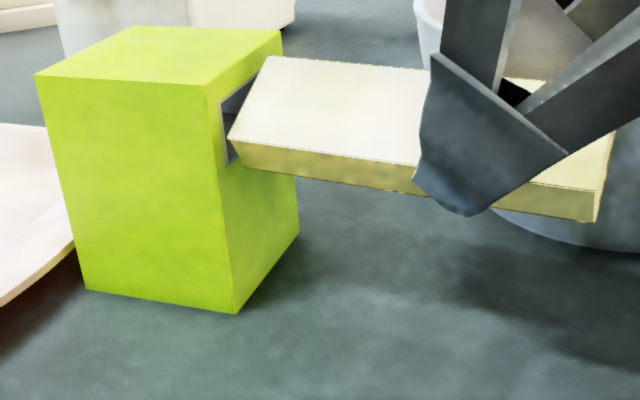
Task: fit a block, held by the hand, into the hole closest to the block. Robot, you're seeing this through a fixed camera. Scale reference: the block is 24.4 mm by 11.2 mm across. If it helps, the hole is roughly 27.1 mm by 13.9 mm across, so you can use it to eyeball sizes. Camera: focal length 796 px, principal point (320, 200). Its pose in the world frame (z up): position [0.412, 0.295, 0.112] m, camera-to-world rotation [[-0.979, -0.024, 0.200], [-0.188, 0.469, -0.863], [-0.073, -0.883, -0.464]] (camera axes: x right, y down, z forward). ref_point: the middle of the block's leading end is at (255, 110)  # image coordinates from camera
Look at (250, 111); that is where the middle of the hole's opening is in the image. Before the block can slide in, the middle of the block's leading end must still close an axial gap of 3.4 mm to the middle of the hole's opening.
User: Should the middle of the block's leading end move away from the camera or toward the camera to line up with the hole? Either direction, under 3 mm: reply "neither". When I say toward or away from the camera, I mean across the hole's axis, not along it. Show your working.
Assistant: Leading end at (255, 110), hole at (250, 111)
Gap along the axis ≈ 3.4 mm
Pushed straight in, it lands at (242, 109)
Its miss has a component of 8.7 px toward the camera
Scale that way ≈ 1.9 px/mm
Offset = 8.7 / 1.9 = 4.6 mm
=> away
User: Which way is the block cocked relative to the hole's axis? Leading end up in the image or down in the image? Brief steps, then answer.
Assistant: Leading end at (255, 110)
50 mm back along its center line: (470, 138)
If it were straight, that would be at (474, 126)
The difference has a component of 11.6 px down in the image
At about 4.92 px/mm, that's 11.6 / 4.92 = 2.4 mm
Its back end leans asin(2.4 / 50) = 3° that way, so its leading end points up in the image
=> up
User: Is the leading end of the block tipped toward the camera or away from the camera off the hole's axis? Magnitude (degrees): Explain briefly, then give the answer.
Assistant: If it were straight, the block would be seen about 65° from end-on
It's seen about 61° from end-on
Its back end leans 65 - 61 = 4° toward the camera, so its leading end points away from the camera
=> 4° away
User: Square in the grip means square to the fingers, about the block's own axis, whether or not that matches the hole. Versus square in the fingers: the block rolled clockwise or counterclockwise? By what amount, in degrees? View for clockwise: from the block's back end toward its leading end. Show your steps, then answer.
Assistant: Across its leading end, its midline runs from (234, 153) to (275, 70)
Square in the fingers, that would run from (228, 132) to (280, 90)
So it's rolled about 28° counterclockwise
=> 28° counterclockwise
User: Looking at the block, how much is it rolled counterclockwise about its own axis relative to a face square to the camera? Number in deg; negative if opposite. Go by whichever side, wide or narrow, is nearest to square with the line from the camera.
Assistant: -36
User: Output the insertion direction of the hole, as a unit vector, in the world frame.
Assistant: [0.99, -0.17, 0.00]
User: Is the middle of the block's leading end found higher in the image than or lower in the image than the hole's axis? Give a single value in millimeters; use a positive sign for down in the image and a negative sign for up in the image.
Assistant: -0.2
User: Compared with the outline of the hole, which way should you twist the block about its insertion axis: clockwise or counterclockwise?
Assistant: Twist it clockwise.
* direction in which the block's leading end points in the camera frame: [-0.90, -0.16, 0.40]
